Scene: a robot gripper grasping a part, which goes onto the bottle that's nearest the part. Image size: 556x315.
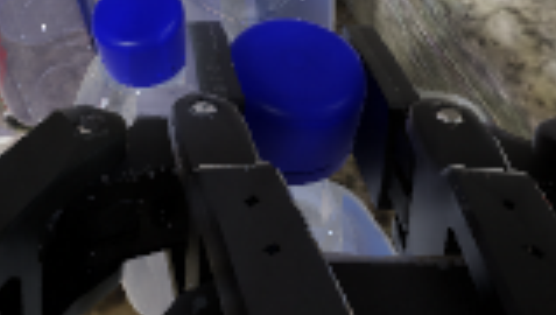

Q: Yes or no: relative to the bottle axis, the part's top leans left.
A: no

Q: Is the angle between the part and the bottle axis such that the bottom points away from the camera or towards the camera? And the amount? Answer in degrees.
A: towards, 7.3°

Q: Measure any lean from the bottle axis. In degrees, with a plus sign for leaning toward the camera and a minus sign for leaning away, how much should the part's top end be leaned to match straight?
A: +7.3°

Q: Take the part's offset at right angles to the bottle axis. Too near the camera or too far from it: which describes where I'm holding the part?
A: Too far from it.

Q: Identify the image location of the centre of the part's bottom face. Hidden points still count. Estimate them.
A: (284, 127)

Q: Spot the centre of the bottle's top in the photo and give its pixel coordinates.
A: (286, 205)

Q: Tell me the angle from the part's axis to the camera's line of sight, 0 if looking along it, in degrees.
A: 40.5°

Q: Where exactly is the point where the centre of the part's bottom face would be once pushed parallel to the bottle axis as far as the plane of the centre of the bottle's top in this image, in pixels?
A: (288, 192)

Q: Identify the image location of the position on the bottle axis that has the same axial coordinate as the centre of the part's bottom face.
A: (281, 141)
